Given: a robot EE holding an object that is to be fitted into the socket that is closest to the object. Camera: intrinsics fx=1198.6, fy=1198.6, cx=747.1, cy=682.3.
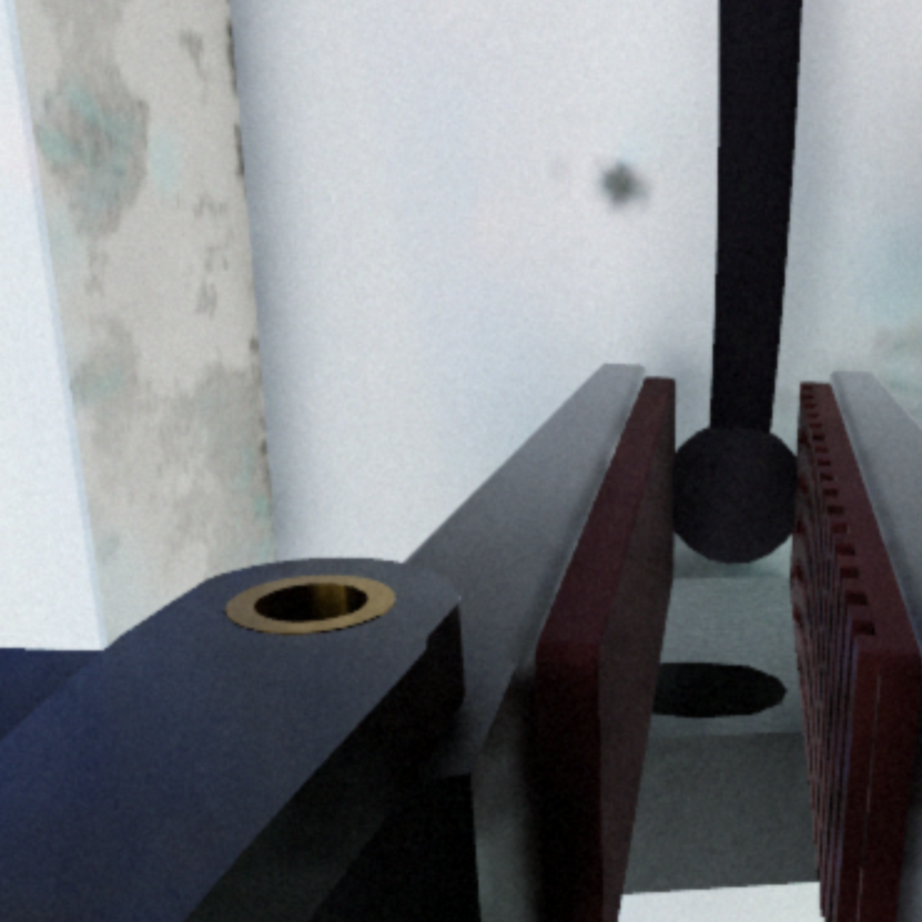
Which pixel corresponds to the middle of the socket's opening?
[696, 688]

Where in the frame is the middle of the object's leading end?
[732, 563]

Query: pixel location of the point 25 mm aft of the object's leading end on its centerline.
[738, 312]

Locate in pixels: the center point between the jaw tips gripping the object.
[735, 489]

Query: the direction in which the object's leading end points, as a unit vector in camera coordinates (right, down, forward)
[-0.03, 0.93, 0.35]

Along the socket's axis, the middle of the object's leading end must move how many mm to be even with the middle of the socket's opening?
13.3 mm

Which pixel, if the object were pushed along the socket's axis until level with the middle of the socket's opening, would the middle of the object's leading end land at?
[730, 681]

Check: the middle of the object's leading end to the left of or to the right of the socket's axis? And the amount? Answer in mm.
3.6 mm right

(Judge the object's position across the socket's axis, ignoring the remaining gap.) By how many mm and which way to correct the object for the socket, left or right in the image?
3.6 mm left

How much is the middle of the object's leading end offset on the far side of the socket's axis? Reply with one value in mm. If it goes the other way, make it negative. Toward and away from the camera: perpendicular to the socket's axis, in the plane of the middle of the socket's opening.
2.0

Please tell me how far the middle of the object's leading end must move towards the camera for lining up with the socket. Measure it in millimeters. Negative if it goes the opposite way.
2.0

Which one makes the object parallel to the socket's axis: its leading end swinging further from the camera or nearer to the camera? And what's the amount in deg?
2° further

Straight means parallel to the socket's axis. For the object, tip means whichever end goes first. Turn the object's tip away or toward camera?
away
